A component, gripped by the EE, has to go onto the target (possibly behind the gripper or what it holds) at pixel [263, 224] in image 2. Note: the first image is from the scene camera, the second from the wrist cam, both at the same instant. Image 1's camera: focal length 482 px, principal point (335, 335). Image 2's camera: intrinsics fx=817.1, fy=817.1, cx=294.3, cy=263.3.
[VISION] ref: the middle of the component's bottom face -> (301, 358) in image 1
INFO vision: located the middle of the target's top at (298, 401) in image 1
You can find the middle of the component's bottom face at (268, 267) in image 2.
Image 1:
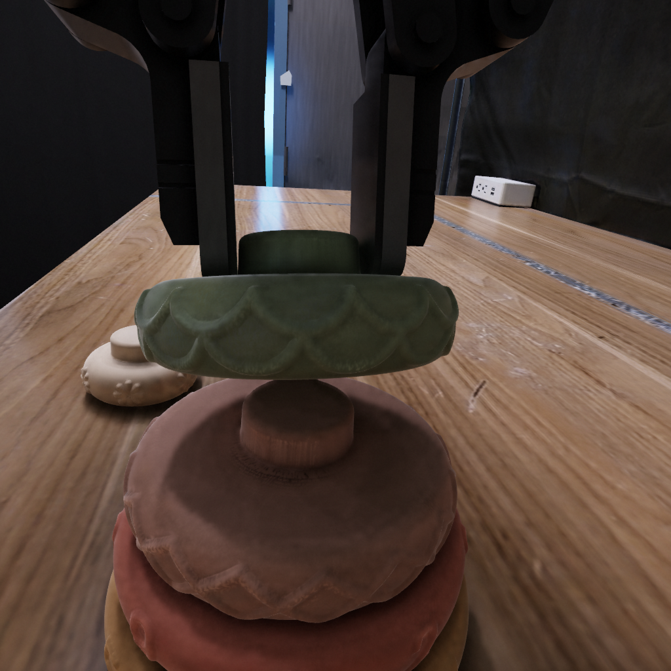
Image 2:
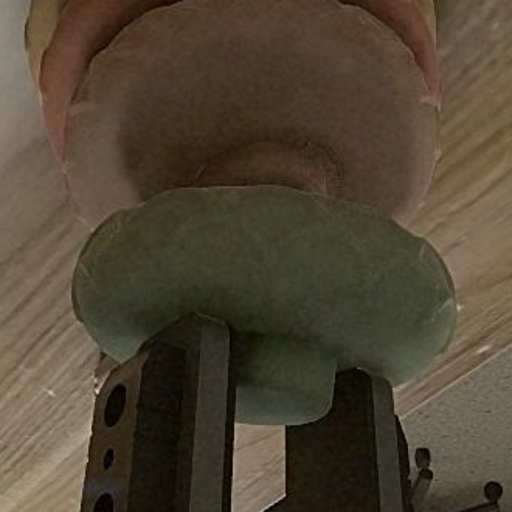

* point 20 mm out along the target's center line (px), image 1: (302, 319)
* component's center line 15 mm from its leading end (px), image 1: (300, 289)
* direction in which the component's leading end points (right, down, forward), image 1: [0.01, 1.00, 0.09]
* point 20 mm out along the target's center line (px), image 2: (274, 306)
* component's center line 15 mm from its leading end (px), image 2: (261, 344)
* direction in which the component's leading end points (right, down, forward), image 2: [0.07, -0.90, 0.44]
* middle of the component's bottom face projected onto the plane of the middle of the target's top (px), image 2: (263, 224)
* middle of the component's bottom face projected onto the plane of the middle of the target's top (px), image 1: (299, 401)
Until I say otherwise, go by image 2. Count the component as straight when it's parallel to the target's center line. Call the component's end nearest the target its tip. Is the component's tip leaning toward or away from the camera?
It's leaning toward the camera.
